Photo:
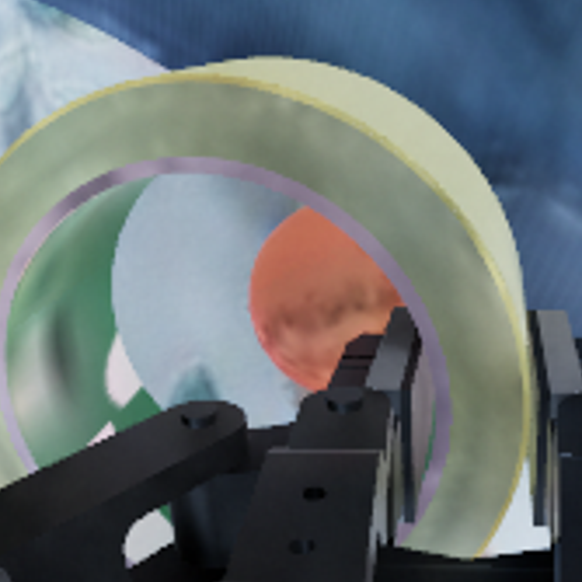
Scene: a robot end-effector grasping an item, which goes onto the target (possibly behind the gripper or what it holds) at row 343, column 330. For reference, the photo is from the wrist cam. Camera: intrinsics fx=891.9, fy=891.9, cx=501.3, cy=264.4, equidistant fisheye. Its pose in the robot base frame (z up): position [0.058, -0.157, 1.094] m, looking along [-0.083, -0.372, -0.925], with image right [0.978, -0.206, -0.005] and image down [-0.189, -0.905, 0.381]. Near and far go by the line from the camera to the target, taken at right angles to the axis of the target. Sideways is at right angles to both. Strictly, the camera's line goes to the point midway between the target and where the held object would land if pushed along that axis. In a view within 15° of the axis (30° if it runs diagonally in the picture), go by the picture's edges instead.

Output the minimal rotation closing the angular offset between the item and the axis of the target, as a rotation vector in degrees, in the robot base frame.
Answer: [6, -2, 0]
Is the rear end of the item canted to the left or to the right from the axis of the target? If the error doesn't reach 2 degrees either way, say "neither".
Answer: left
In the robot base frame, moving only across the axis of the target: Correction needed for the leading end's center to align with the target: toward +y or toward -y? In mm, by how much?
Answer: 13 mm -y
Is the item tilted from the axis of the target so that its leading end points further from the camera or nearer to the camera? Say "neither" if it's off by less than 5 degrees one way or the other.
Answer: further
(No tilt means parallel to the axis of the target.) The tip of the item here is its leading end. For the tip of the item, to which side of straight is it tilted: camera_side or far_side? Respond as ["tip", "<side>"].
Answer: ["tip", "far_side"]
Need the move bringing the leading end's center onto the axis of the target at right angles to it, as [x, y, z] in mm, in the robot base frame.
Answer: [7.0, -13.5, 0.0]
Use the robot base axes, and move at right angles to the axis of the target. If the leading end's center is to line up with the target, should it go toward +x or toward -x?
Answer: +x
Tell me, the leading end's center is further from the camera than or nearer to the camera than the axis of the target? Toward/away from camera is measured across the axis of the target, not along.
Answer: nearer
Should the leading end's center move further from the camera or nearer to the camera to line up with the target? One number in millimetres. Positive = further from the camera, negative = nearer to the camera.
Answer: 6
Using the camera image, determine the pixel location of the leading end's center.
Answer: (274, 309)
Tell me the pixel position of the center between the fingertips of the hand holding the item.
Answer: (478, 376)
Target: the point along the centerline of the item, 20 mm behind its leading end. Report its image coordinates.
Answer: (249, 343)
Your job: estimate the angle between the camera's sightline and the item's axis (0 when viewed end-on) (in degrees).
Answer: 24
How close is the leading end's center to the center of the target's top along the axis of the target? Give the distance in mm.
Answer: 8 mm
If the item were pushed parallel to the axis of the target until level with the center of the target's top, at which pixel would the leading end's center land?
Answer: (282, 293)
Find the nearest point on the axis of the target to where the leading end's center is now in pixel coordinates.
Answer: (323, 360)
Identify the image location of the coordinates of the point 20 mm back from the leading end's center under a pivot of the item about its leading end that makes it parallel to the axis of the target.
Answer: (249, 354)
